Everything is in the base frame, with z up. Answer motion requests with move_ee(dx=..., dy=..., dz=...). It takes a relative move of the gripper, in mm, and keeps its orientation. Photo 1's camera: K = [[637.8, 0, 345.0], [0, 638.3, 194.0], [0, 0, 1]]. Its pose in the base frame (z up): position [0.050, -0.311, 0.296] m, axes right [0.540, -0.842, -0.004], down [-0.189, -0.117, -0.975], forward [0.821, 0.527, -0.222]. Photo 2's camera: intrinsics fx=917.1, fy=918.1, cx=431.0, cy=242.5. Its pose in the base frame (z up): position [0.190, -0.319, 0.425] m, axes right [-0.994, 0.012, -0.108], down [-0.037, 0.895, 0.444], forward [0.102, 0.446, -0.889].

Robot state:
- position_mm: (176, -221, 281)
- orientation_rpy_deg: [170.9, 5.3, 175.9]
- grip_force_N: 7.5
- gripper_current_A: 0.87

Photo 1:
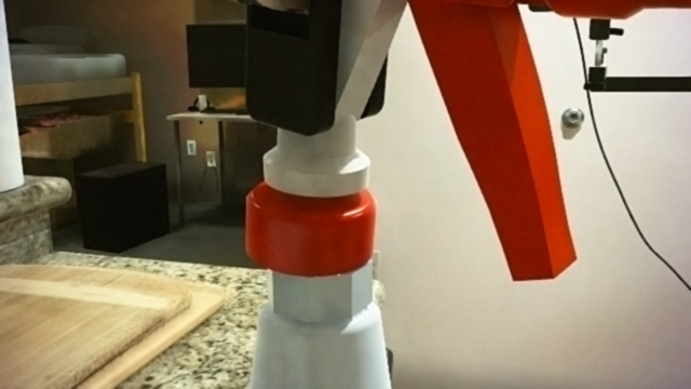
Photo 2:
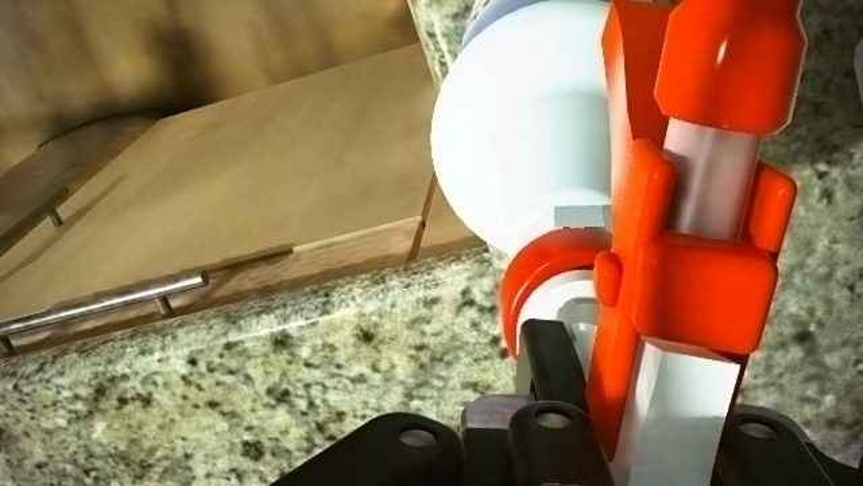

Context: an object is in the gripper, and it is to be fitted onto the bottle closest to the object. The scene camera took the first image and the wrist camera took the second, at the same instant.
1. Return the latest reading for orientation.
[170.9, 5.3, 175.9]
